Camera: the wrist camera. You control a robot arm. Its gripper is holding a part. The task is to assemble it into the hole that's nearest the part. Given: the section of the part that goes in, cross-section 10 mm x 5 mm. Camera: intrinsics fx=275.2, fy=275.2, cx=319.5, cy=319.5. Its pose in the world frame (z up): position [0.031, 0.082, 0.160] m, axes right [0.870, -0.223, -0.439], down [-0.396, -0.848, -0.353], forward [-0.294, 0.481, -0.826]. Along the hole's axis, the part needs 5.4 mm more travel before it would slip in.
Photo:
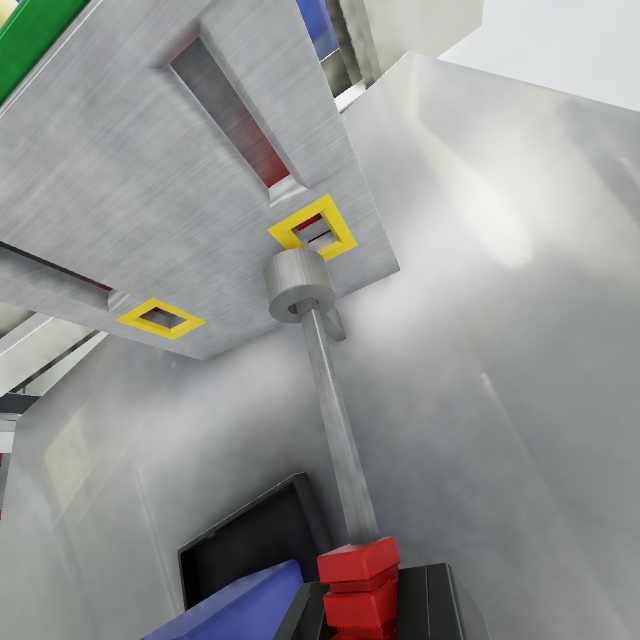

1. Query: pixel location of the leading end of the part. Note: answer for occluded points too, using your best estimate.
(309, 314)
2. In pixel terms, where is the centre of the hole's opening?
(303, 305)
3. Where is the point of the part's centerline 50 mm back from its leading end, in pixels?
(335, 420)
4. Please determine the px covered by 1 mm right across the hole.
2.1
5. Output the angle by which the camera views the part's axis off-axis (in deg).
54 degrees
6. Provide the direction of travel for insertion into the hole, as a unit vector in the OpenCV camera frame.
[-0.22, -0.85, 0.48]
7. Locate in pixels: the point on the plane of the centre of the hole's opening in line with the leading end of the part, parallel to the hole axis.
(307, 304)
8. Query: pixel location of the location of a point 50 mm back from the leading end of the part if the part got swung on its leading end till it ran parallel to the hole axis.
(335, 422)
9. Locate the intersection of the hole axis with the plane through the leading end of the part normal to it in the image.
(305, 315)
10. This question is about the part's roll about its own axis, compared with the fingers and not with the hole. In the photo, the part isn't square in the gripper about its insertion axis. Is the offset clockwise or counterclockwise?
Counterclockwise
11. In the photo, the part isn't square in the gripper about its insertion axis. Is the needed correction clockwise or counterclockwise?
Clockwise
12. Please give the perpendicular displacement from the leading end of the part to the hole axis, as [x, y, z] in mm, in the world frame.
[-1.9, 0.0, 0.6]
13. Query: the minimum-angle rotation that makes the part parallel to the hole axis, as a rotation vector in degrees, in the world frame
[5, 0, -2]
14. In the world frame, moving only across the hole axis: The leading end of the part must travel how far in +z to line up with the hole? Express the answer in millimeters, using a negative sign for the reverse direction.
1
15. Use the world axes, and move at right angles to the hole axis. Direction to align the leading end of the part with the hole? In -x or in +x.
-x
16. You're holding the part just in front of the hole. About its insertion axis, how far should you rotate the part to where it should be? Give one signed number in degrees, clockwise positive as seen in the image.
+22°
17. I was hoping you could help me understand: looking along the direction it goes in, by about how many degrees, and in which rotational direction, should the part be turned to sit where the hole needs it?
22° clockwise
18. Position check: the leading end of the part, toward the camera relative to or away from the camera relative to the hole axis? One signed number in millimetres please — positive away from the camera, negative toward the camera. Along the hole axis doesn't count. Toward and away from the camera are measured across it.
0
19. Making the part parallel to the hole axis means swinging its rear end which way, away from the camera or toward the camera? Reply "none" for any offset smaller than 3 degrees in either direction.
Away
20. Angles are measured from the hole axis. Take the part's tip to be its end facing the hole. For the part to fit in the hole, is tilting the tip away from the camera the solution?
No
